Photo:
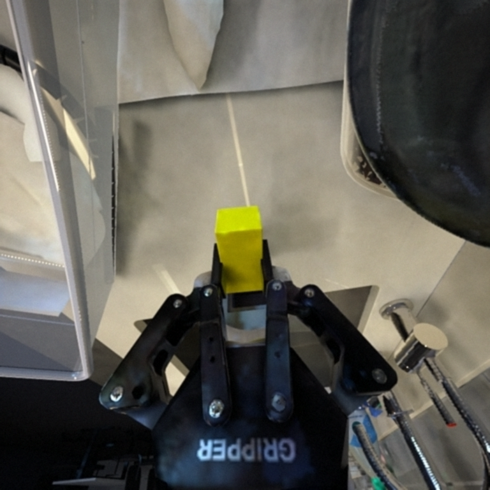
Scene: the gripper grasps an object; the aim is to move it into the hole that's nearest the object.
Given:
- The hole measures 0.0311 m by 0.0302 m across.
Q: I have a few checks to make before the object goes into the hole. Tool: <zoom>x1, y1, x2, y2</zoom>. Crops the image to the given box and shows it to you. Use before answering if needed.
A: <zoom>160, 200, 310, 350</zoom>
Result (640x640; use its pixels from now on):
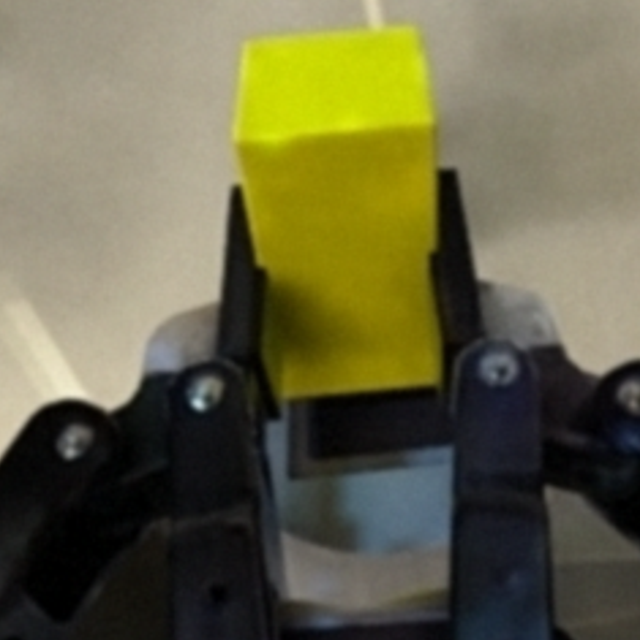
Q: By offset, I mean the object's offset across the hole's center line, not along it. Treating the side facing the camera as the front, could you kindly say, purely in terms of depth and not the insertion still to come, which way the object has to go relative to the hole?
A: Toward the front
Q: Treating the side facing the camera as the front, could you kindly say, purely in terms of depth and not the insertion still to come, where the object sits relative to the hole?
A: Behind it
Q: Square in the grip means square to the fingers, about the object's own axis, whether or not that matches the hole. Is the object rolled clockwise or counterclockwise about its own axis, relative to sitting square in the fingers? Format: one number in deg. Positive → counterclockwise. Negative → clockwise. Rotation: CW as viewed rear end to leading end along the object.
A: 1
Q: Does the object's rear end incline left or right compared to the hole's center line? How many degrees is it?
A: 0°
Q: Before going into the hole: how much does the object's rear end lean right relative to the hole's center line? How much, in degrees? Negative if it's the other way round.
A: 0
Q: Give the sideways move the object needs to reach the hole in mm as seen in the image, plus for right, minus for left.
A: +3.9 mm
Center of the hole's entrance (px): [381, 388]
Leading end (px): [357, 334]
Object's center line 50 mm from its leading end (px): [335, 132]
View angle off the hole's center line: 38°
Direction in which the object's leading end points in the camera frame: [0.07, 0.77, 0.64]
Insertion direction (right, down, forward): [0.07, 0.77, 0.64]
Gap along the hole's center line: 10.3 mm
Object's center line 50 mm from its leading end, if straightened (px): [335, 131]
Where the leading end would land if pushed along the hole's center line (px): [360, 368]
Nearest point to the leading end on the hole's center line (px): [379, 355]
